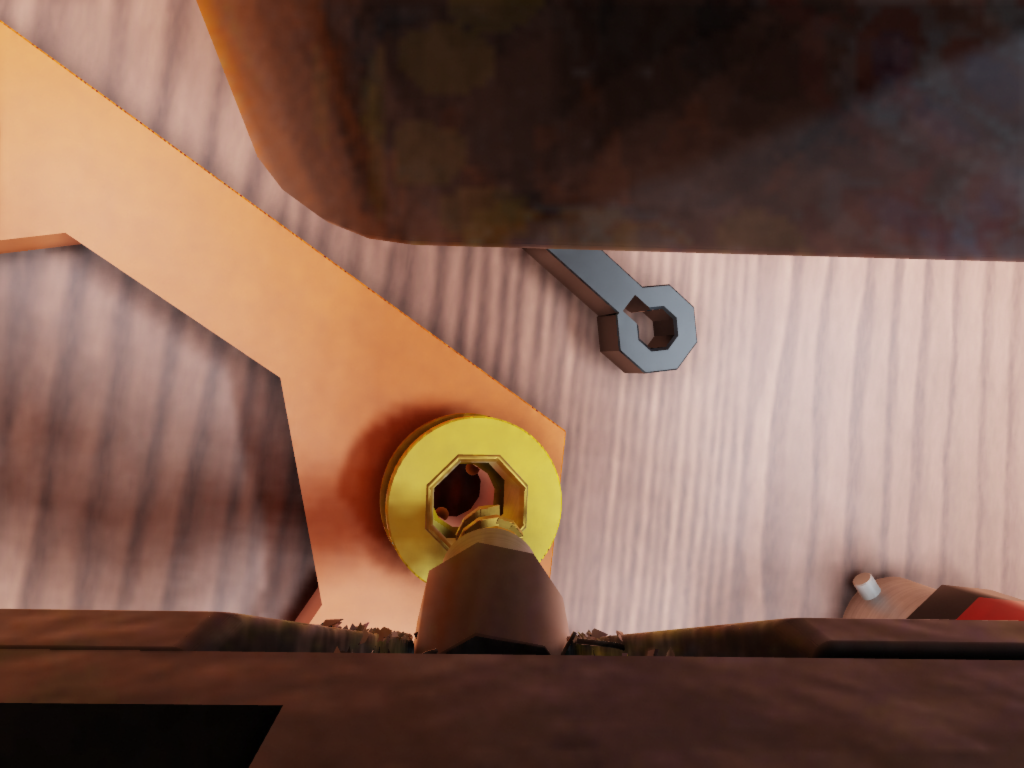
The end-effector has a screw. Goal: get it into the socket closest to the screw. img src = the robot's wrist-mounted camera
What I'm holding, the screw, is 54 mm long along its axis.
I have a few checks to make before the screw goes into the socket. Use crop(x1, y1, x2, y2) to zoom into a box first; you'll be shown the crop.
crop(380, 430, 700, 750)
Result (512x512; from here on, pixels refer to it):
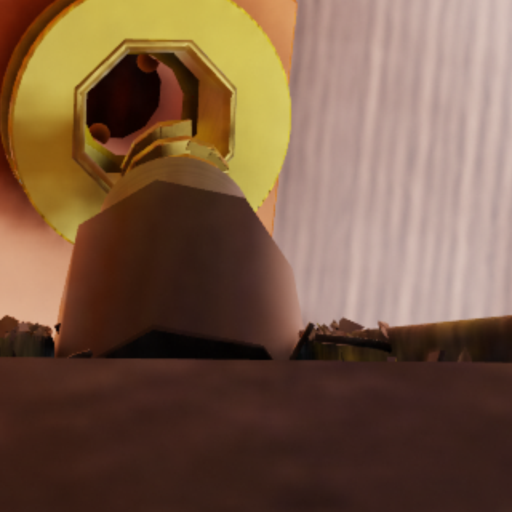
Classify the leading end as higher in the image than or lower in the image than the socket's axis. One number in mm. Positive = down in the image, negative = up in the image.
4.3
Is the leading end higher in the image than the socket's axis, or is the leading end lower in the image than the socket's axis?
lower
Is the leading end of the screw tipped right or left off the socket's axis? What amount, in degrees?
right, 13.8 degrees
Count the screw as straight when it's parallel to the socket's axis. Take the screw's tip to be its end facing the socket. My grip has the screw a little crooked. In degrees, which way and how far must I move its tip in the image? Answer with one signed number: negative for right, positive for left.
13.8°
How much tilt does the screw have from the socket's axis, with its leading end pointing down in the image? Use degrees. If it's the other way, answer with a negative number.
-12.0
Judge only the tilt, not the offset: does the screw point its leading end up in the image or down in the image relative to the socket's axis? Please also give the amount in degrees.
up, 12.0 degrees
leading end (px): [175, 165]
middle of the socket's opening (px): [155, 122]
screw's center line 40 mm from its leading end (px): [176, 357]
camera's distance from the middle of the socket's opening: 15.6 cm
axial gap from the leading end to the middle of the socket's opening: 4.2 mm
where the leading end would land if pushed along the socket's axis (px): [166, 158]
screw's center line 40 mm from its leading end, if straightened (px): [290, 258]
